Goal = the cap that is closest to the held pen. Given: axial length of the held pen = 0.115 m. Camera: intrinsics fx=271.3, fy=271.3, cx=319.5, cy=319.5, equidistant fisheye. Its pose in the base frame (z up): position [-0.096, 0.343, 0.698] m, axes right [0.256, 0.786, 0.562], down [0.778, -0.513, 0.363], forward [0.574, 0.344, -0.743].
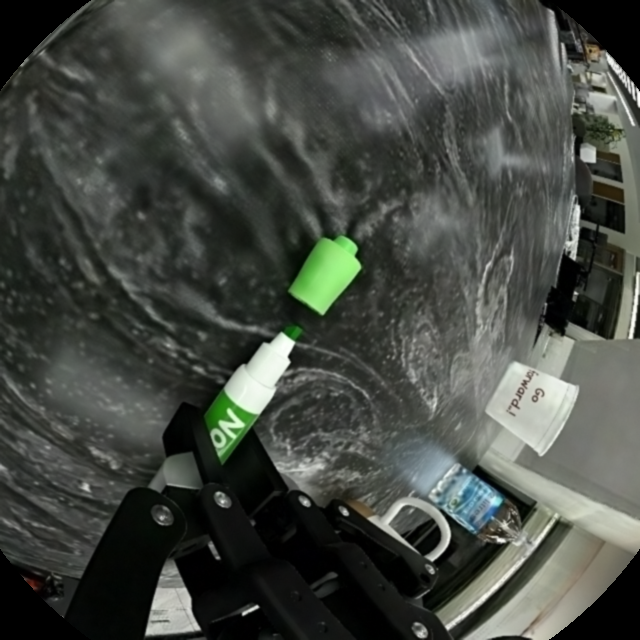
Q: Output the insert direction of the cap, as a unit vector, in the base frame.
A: [-0.48, 0.88, 0.00]
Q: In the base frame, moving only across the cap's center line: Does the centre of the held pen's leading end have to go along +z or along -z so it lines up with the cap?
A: -z
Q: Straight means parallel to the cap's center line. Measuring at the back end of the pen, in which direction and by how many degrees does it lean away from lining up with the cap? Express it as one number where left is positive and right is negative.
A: +2°
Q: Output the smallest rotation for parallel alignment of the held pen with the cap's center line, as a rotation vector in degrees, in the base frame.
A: [0, 0, 2]
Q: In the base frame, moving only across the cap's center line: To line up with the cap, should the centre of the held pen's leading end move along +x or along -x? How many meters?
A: -x, 0.0008 m
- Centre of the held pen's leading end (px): (298, 326)
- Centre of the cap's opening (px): (305, 303)
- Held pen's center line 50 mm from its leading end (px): (222, 431)
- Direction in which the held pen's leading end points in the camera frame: [0.59, -0.80, 0.06]
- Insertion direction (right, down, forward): [0.57, -0.82, 0.03]
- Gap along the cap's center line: 0.0083 m
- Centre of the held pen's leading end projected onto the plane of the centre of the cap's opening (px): (311, 307)
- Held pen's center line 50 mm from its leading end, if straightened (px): (226, 432)
